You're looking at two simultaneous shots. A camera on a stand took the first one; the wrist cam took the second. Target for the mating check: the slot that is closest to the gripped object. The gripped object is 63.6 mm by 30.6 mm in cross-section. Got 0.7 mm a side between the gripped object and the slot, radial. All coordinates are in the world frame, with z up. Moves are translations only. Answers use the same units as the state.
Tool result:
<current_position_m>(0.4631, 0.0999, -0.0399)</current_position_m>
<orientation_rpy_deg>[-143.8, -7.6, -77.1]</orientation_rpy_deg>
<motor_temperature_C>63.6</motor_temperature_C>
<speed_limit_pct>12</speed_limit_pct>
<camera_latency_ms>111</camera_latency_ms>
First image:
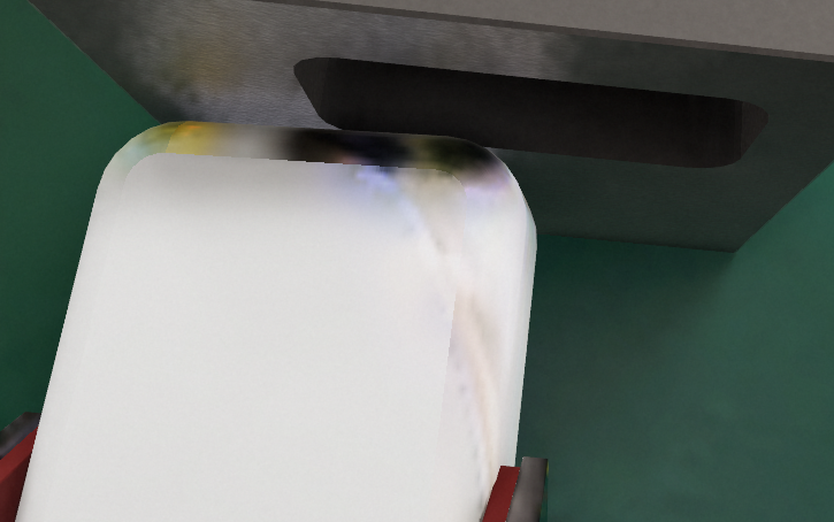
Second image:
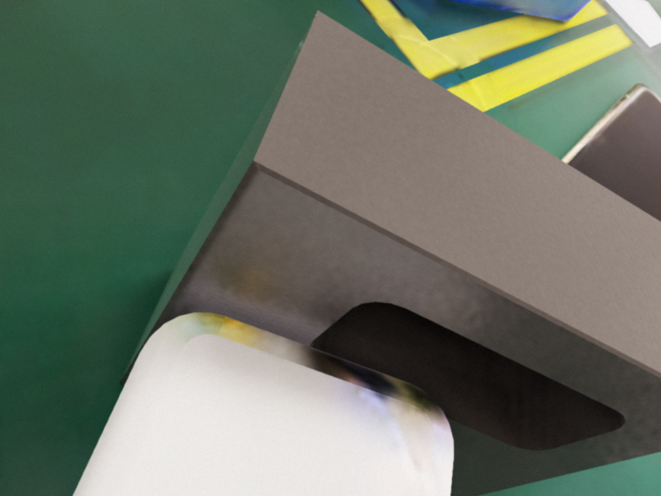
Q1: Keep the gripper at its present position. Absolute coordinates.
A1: (0.4631, 0.0999, -0.0399)
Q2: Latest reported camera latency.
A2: 111 ms
